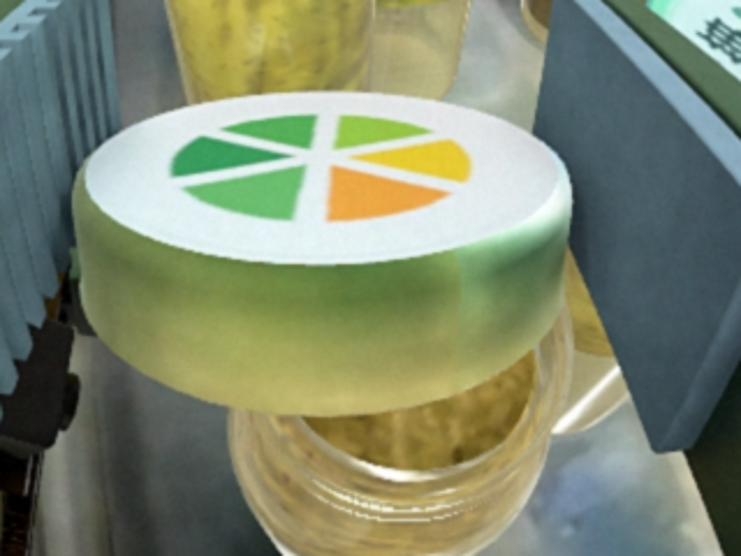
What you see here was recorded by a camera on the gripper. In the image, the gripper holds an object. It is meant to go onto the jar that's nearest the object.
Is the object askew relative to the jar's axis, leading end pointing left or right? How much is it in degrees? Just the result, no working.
right, 5 degrees

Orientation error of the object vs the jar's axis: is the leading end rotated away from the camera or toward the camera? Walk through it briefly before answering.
Leading end at (322, 263)
10 mm back along its center line: (321, 178)
If it were straight, that would be at (322, 214)
The difference has a component of 44.8 px away from the camera
At about 8.31 px/mm, that's 44.8 / 8.31 = 5.4 mm
Its top leans asin(5.4 / 10) = 33° that way, so its leading end points toward the camera
=> toward
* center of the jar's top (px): (416, 329)
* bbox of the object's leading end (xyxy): [82, 175, 564, 421]
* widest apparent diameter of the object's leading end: 482 px
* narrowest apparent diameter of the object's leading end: 245 px
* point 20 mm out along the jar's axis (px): (436, 257)
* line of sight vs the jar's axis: 24 degrees
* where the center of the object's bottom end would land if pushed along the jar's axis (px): (322, 329)
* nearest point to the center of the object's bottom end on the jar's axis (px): (435, 263)
